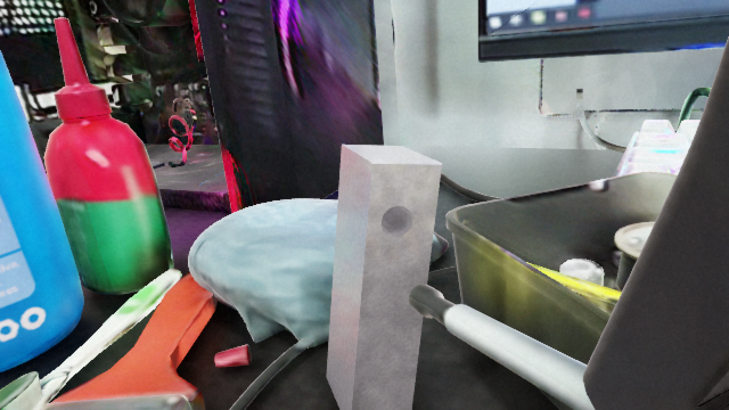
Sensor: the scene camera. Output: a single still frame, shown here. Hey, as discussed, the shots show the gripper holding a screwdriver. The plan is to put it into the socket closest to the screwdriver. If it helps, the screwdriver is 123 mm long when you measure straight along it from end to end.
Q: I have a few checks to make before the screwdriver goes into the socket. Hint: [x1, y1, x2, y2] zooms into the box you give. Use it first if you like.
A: [280, 160, 530, 410]
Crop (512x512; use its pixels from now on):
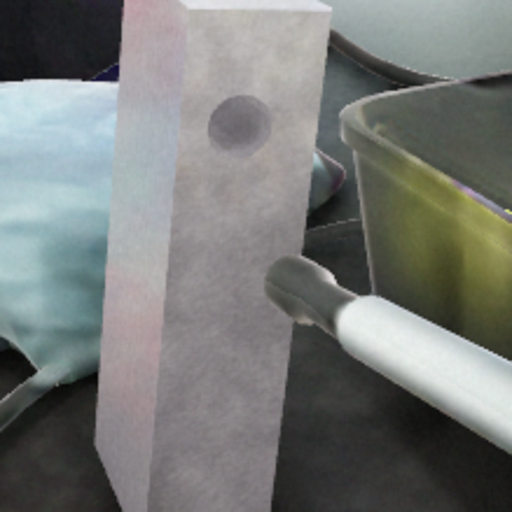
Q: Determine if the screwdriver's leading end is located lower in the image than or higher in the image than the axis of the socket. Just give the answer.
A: lower
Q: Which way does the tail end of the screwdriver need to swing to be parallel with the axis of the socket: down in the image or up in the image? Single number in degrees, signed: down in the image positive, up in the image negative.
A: +9.5
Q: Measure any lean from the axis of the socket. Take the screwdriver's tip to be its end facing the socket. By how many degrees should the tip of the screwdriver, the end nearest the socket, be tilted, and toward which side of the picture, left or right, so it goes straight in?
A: 4.6° to the right
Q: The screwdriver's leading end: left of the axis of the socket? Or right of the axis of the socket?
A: left
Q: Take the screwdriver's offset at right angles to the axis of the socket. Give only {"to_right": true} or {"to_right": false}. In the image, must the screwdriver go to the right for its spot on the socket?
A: {"to_right": true}
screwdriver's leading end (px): (287, 281)
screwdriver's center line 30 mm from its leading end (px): (484, 392)
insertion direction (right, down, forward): [-0.32, -0.28, 0.91]
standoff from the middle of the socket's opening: 25.0 mm
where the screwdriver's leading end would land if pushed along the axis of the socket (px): (203, 192)
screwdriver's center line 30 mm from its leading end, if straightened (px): (455, 458)
